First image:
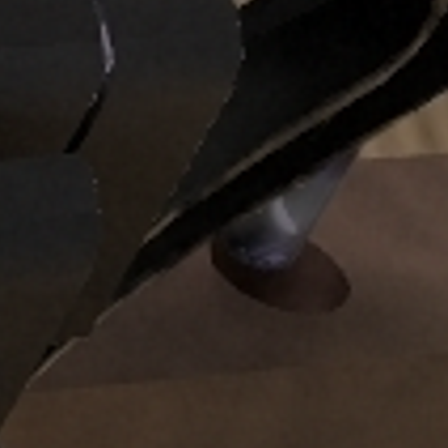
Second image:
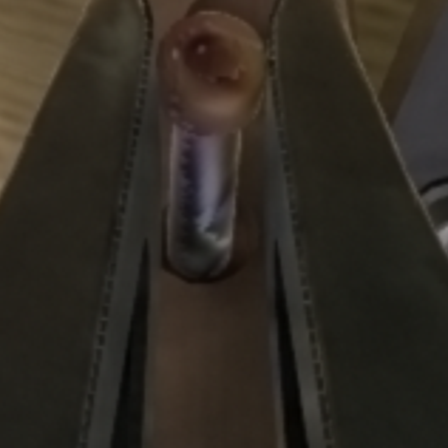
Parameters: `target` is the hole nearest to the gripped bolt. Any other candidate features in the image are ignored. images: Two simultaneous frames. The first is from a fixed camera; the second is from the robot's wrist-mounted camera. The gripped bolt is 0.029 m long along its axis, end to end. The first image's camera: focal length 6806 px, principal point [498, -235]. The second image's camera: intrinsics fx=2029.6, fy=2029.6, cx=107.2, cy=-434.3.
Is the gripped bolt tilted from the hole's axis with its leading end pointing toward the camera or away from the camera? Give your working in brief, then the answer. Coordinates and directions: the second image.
Leading end at [199, 252]
20 mm back along its center line: [205, 117]
If it were straight, that would be at [165, 117]
The difference has a component of 8.2 px toward the camera
At about 10.37 px/mm, that's 8.2 / 10.37 = 0.8 mm
Its rear end leans asin(0.8 / 20) = 2° that way, so its leading end points away from the camera
=> away
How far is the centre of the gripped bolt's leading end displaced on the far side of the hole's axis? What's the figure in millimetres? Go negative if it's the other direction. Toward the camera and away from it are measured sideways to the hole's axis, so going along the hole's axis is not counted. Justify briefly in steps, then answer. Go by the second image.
The second image: leading end at [199, 252], hole at [204, 235]
The first image: leading end at [253, 244], hole at [278, 267]
Let g be the gap along the axis, d the offset away from the second image's camera, and s the offset to the right in the second image
s ≈ -0.8 mm
In the second image it looks -1.3 mm out along the axis: 0.54 g + 0.84 d = -1.3
In the first image it looks 0.7 mm out along the axis: 0.86 g + 0.46 d - 0.22 s = 0.7
Solving: g = 2.2 mm, d = -3.0 mm
=> -3.0
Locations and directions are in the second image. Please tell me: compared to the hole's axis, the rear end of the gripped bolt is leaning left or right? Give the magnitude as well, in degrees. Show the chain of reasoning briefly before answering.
Leading end at [199, 252]
20 mm back along its center line: [205, 117]
If it were straight, that would be at [165, 117]
The difference has a component of 38.7 px right
At about 12.34 px/mm, that's 38.7 / 12.34 = 3.1 mm
Its rear end leans asin(3.1 / 20) = 9° that way, so its leading end points left
=> right, 9°
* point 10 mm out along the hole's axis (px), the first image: [331, 139]
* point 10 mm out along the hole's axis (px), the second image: [188, 170]
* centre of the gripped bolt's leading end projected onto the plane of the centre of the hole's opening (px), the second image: [202, 267]
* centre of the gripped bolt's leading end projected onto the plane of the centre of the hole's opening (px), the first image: [242, 273]
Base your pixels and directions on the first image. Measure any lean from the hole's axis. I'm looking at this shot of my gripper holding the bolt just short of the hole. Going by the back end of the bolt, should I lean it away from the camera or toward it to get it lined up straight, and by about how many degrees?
Away from the camera, 6°
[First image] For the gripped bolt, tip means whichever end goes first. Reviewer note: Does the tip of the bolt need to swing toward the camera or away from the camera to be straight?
The tip needs to swing 6° toward the camera.
